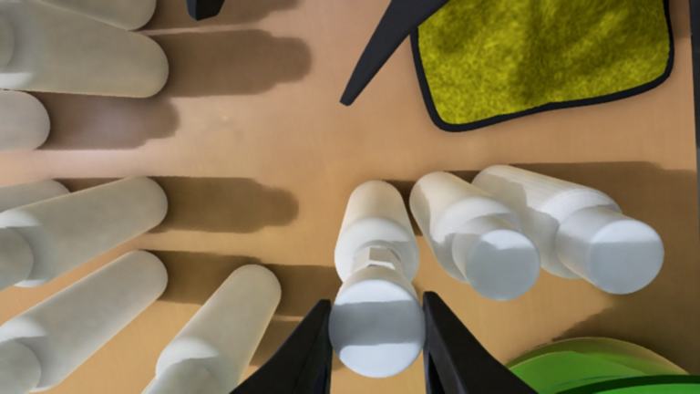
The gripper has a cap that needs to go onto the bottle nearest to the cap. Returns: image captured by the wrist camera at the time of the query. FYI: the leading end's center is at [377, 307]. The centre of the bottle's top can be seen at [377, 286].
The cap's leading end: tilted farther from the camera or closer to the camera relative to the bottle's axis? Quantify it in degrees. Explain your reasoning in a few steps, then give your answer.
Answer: If it were straight, the cap would be seen about 26° from end-on
It's seen about 13° from end-on
Its rear end leans 26 - 13 = 13° closer to the camera, so its leading end points farther from the camera
So: Farther, 13°
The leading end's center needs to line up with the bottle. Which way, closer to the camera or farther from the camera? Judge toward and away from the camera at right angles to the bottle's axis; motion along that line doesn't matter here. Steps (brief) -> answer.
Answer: Leading end at [377, 307], bottle at [377, 286]
Gap along the axis ≈ 22.8 mm
Pushed straight on, it lands at [376, 278]
Its miss has a component of 8.0 px closer to the camera
Scale that way ≈ 2.64 px/mm
Offset = 8.0 / 2.64 = 3.0 mm
So: Farther
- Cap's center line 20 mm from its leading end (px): [377, 326]
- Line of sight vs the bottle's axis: 23°
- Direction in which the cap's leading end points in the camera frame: [0.07, 0.03, 1.00]
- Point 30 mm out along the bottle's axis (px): [377, 328]
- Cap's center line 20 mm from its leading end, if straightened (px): [377, 343]
